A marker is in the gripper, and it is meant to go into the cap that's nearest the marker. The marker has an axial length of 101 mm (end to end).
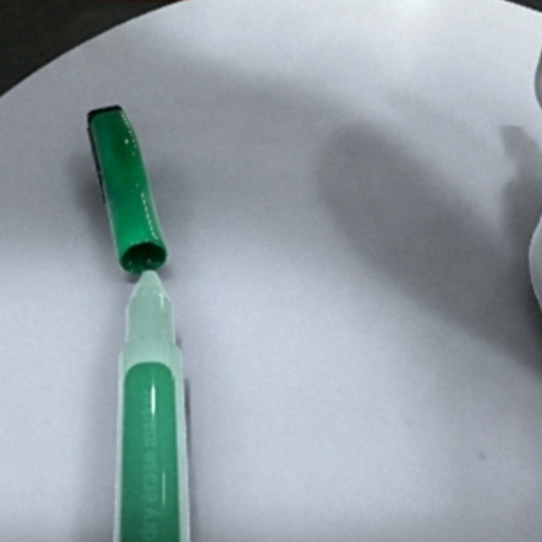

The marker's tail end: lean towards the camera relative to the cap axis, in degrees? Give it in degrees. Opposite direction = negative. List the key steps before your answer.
If it were straight, the marker would be seen about 48° from end-on
It's seen about 40° from end-on
Its tail end leans 48 - 40 = 8° nearer to the camera, so its leading end points further from the camera
Final answer: +8
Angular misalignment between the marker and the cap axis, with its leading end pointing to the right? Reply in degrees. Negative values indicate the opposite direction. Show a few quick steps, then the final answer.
Leading end at [148, 258]
50 mm back along its center line: [152, 495]
If it were straight, that would be at [210, 502]
The difference has a component of 53.7 px to the left
At about 6.81 px/mm, that's 53.7 / 6.81 = 7.9 mm
Its tail end leans asin(7.9 / 50) = 9° that way, so its leading end points to the right
Final answer: +9
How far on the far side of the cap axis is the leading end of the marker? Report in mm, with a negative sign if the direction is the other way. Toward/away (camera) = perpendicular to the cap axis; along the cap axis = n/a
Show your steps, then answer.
Leading end at [148, 258], cap at [143, 258]
Gap along the axis ≈ 3.1 mm
Pushed straight in, it lands at [145, 248]
Its miss has a component of 9.3 px nearer to the camera
Scale that way ≈ 3.34 px/mm
Offset = 9.3 / 3.34 = 2.8 mm
Final answer: -2.8
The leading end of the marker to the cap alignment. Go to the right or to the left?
left
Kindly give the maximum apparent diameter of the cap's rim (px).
44
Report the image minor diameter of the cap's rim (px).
29
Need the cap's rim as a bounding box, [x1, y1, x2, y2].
[121, 242, 164, 272]
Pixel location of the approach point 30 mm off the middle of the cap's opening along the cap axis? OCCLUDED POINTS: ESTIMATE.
[175, 382]
